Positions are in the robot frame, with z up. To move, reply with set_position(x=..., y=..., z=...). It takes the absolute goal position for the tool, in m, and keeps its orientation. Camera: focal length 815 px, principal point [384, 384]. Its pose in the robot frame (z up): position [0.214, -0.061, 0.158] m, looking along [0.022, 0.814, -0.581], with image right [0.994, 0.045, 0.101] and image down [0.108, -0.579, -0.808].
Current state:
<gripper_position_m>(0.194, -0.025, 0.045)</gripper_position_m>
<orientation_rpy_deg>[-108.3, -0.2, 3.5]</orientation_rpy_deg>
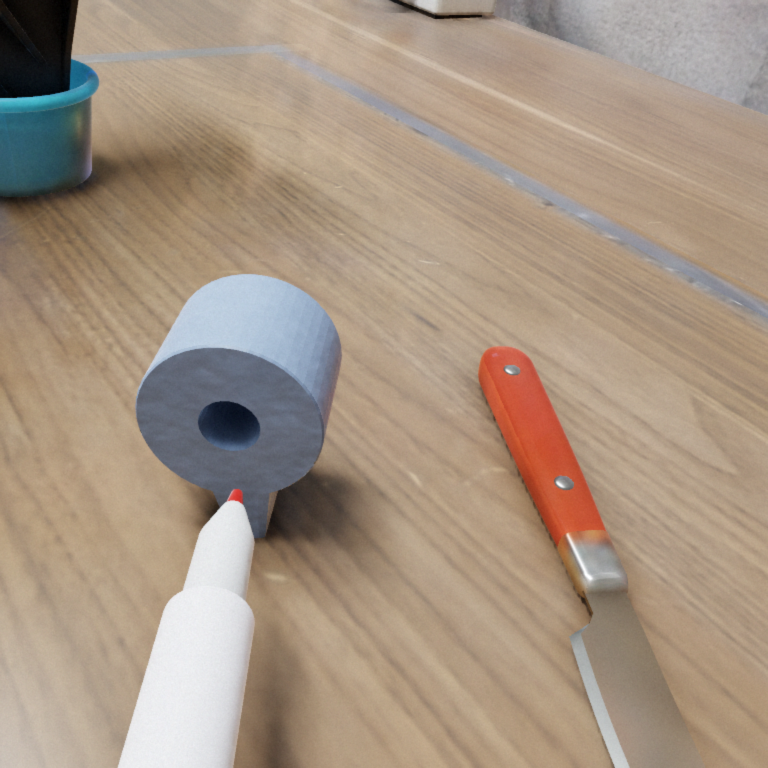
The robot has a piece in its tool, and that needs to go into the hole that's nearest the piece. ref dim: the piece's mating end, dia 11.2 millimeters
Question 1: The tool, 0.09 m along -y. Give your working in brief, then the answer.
Now at (0.194, -0.025, 0.045)
Move by (0.000, -0.090, 0.000)
x: 0.194 + 0.000 = 0.194
y: -0.025 - 0.090 = -0.115
z: 0.045 + 0.000 = 0.045
So: set_position(x=0.194, y=-0.115, z=0.045)
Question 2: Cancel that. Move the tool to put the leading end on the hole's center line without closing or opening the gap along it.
set_position(x=0.188, y=-0.025, z=0.048)
